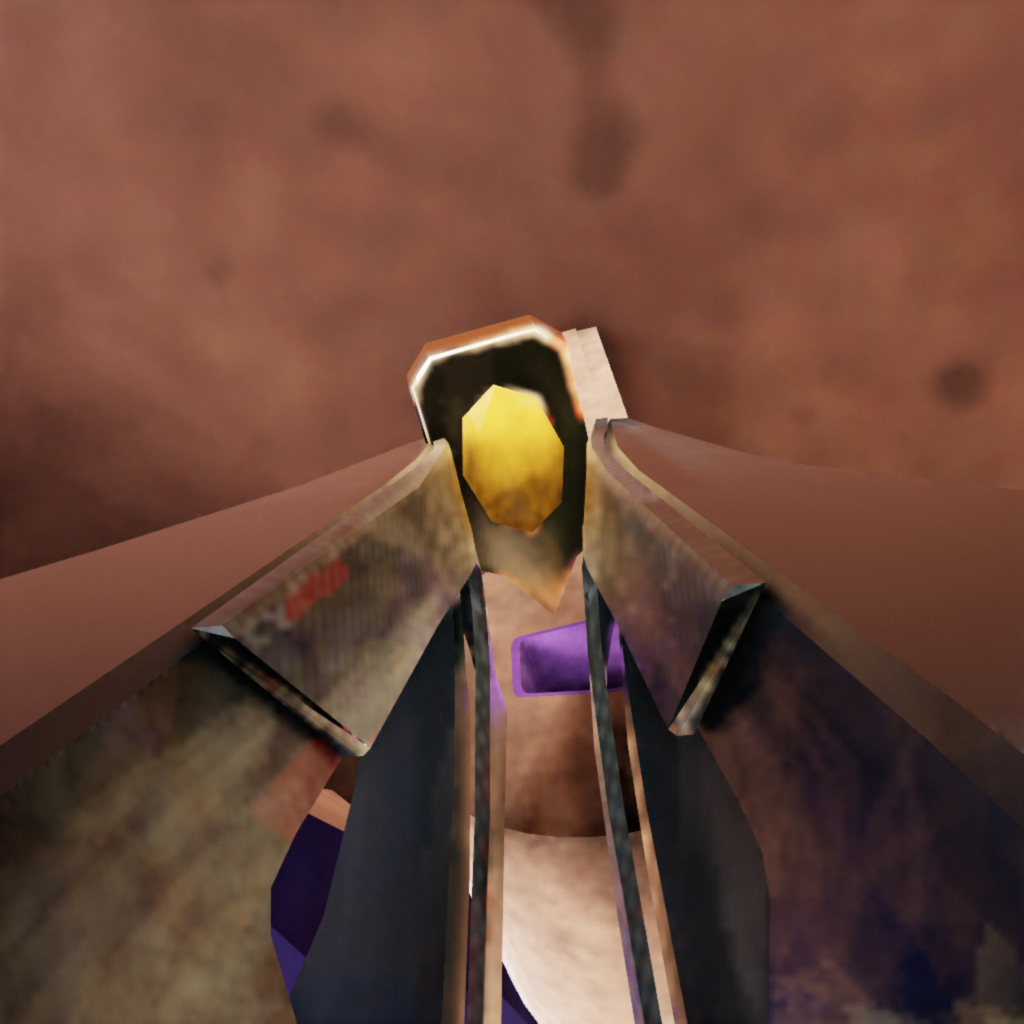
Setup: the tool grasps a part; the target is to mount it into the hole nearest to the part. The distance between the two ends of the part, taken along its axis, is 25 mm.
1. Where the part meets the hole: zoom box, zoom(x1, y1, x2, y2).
zoom(360, 270, 960, 870)
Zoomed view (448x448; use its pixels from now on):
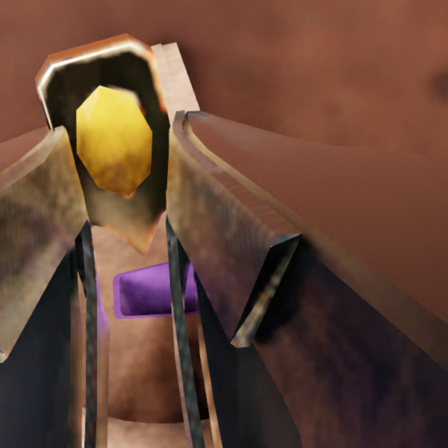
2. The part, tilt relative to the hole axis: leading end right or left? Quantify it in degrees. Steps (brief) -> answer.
Leading end at (143, 252)
20 mm back along its center line: (102, 92)
If it were straight, that would be at (90, 101)
The difference has a component of 13.5 px right
At about 10.0 px/mm, that's 13.5 / 10.0 = 1.4 mm
Its tail end leans asin(1.4 / 20) = 4° that way, so its leading end points left
=> Left, 4 degrees
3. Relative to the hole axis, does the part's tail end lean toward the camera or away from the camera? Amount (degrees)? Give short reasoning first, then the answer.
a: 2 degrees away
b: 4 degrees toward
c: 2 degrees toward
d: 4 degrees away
If it were straight, the part would be seen about 52° from end-on
It's seen about 56° from end-on
Its tail end leans 56 - 52 = 4° away from the camera, so its leading end points toward the camera
=> d
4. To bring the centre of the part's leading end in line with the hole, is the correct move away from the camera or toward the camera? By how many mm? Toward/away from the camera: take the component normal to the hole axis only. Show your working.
Leading end at (143, 252), hole at (192, 283)
Gap along the axis ≈ 8.0 mm
Pushed straight in, it lands at (161, 304)
Its miss has a component of 10.0 px toward the camera
Scale that way ≈ 5.62 px/mm
Offset = 10.0 / 5.62 = 1.8 mm
=> Away, 1.8 mm
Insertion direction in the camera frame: [0.28, 0.80, 0.54]
